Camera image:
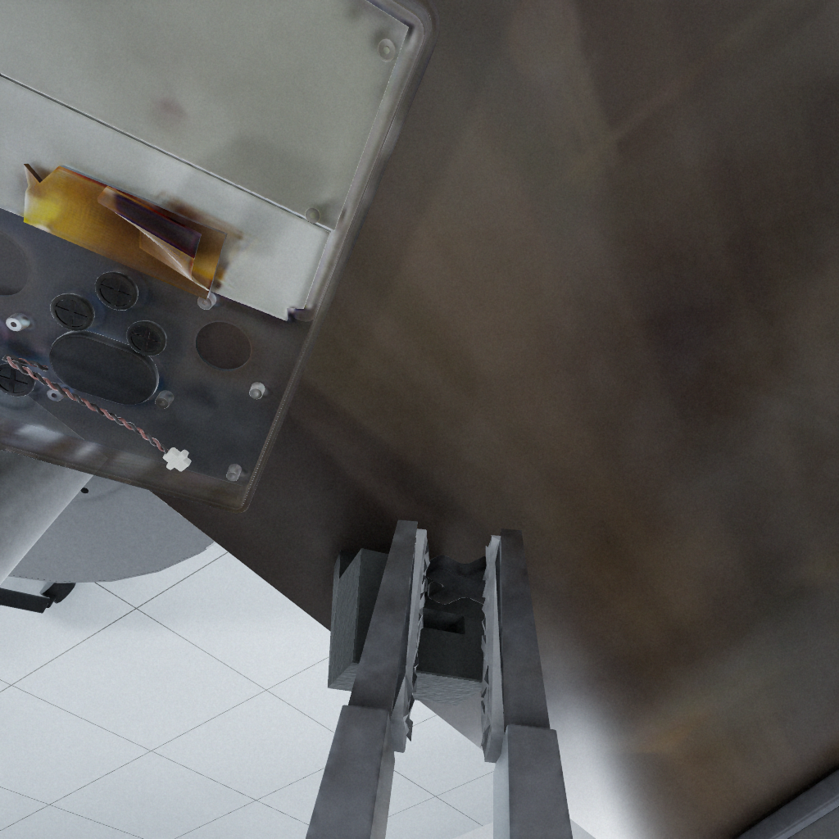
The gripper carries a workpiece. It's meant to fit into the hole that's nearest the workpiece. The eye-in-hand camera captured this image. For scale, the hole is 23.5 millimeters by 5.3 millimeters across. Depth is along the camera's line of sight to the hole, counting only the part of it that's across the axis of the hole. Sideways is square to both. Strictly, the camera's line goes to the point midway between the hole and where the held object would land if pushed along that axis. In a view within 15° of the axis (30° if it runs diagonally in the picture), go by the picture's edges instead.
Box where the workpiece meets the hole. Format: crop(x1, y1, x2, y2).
crop(300, 520, 500, 720)
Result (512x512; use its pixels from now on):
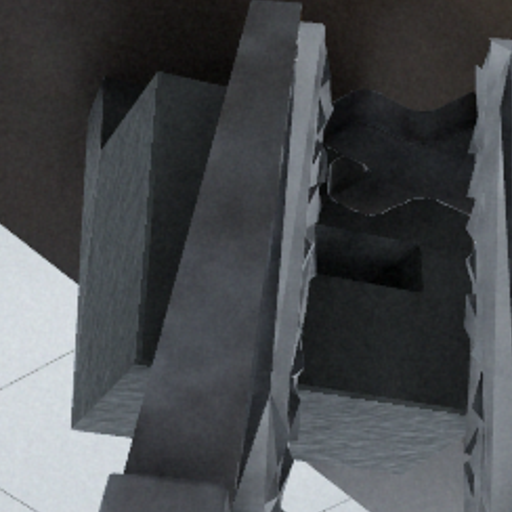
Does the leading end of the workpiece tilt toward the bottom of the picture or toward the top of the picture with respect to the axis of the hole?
up
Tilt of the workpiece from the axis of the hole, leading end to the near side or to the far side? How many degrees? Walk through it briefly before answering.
Leading end at (346, 191)
10 mm back along its center line: (417, 158)
If it were straight, that would be at (393, 146)
The difference has a component of 12.7 px to the far side
At about 8.1 px/mm, that's 12.7 / 8.1 = 1.6 mm
Its back end leans asin(1.6 / 10) = 9° that way, so its leading end points to the near side
=> near side, 9°
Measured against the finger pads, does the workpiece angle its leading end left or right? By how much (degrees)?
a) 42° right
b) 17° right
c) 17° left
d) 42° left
d
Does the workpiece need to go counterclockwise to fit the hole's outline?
Yes
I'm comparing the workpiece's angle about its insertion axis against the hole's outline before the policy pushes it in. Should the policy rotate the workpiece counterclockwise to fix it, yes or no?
Yes.
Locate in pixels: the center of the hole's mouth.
(322, 249)
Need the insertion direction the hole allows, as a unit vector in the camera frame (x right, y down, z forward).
[-0.43, 0.65, 0.63]
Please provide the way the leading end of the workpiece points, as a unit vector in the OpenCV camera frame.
[-0.66, 0.51, 0.55]
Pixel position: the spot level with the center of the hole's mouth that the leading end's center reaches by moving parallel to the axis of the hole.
(307, 230)
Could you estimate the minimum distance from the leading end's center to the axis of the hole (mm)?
2.5 mm
